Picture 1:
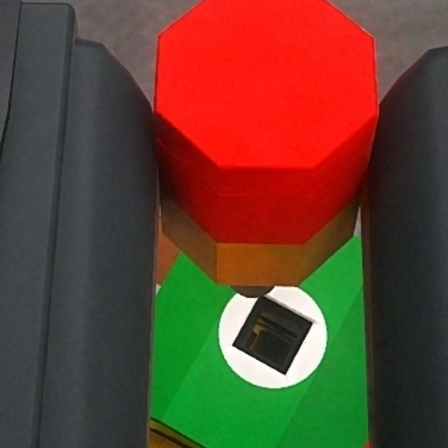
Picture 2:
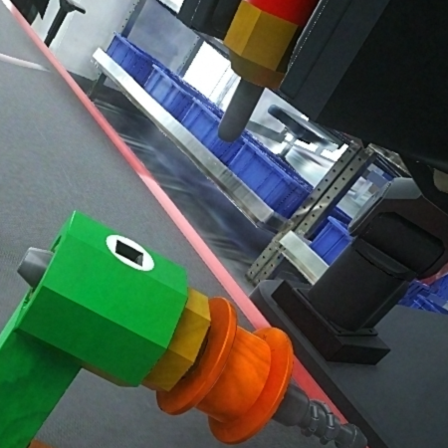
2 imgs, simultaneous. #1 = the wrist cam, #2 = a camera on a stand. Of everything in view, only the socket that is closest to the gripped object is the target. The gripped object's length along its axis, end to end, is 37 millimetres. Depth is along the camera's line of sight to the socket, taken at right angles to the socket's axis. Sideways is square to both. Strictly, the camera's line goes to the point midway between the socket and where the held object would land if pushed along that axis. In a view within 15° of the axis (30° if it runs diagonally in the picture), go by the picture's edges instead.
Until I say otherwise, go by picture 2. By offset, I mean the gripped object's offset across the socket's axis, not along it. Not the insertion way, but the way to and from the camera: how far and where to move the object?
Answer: 1.4 mm farther from the camera
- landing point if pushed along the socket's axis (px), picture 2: (141, 262)
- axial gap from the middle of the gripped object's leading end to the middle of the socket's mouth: 33.7 mm
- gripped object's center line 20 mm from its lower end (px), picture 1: (258, 183)
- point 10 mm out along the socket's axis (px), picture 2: (151, 219)
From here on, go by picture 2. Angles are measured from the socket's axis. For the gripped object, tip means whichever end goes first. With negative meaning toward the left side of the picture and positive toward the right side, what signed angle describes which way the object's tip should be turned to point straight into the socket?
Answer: -8°
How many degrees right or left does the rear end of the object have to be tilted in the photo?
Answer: 8° right.
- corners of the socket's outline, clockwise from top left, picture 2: (118, 239), (142, 252), (141, 265), (116, 252)
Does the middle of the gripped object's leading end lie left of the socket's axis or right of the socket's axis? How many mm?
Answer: 3.6 mm right
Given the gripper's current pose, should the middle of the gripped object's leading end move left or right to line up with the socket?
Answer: left
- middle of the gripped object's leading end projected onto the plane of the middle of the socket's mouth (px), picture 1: (244, 347)
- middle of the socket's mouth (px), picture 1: (272, 333)
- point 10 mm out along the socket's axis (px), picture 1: (276, 316)
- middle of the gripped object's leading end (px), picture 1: (251, 282)
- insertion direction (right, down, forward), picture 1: [0.06, 0.35, 0.93]
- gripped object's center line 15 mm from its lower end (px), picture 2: (260, 68)
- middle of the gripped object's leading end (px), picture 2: (225, 139)
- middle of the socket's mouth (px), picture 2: (130, 252)
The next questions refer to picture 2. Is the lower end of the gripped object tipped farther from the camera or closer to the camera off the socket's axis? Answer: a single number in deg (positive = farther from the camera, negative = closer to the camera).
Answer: 7
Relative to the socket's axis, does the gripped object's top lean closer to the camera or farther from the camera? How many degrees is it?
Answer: 7° closer
